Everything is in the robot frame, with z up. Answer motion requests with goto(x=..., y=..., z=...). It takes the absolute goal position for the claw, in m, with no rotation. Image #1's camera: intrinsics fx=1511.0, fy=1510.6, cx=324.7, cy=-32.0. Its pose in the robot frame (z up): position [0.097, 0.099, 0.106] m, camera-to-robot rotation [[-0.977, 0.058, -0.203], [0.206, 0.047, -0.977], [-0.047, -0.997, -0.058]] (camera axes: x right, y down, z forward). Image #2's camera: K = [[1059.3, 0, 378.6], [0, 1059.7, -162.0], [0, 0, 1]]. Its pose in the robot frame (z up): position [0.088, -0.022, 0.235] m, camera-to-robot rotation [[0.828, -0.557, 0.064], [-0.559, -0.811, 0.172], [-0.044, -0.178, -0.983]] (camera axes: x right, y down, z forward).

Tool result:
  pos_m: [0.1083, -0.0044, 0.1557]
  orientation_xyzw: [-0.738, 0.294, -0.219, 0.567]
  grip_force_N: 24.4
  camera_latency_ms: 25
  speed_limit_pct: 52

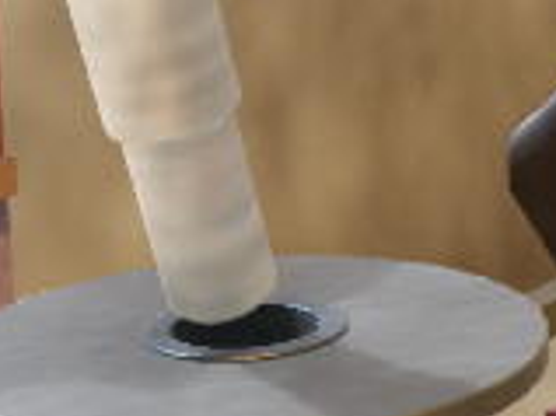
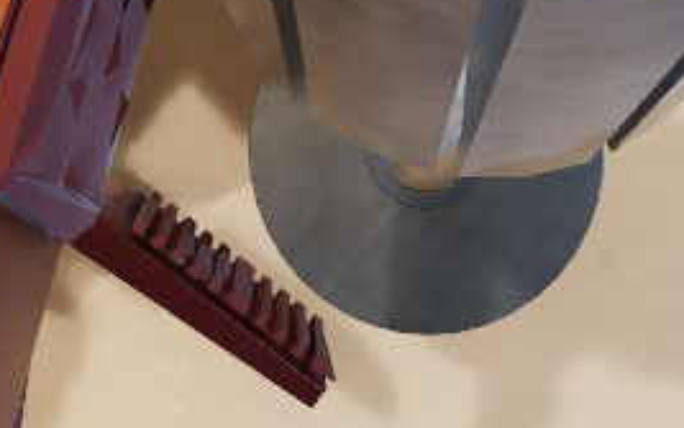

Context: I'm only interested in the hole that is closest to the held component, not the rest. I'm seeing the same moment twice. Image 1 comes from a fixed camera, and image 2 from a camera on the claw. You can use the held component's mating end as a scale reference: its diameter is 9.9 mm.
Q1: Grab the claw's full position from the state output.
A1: [0.1083, -0.0044, 0.1557]

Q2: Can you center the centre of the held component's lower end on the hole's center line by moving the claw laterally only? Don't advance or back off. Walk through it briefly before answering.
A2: Now at [0.1083, -0.0044, 0.1557]
Move by [-0.0020, -0.0023, 0.0000]
x: 0.1083 - 0.0020 = 0.1063
y: -0.0044 - 0.0023 = -0.0067
z: 0.1557 + 0.0000 = 0.1557
Answer: goto(x=0.1063, y=-0.0067, z=0.1557)

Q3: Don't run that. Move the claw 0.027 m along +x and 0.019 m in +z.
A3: goto(x=0.1353, y=-0.0044, z=0.1747)
